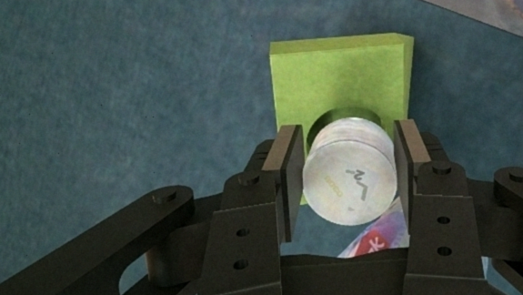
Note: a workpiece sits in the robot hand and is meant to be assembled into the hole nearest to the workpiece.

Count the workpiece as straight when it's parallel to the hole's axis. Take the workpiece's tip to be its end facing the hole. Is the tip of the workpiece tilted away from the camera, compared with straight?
Yes

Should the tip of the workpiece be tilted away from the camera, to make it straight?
No

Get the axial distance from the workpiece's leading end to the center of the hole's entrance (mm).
13.5

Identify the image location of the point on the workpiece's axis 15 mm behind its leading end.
[350, 175]

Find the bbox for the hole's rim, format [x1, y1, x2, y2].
[306, 105, 387, 177]

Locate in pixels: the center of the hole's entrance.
[347, 142]

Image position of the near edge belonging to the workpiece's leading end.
[343, 117]

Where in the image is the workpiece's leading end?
[353, 156]

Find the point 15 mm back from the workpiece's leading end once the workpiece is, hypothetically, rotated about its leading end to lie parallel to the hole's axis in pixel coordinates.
[359, 178]

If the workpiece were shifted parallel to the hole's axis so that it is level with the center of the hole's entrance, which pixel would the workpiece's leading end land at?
[348, 138]

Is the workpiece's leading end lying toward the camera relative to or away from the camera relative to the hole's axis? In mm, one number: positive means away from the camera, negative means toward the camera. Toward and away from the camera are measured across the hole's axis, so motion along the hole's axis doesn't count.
-1.6

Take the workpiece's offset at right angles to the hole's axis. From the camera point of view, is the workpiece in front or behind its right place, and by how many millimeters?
In front, 1.6 mm
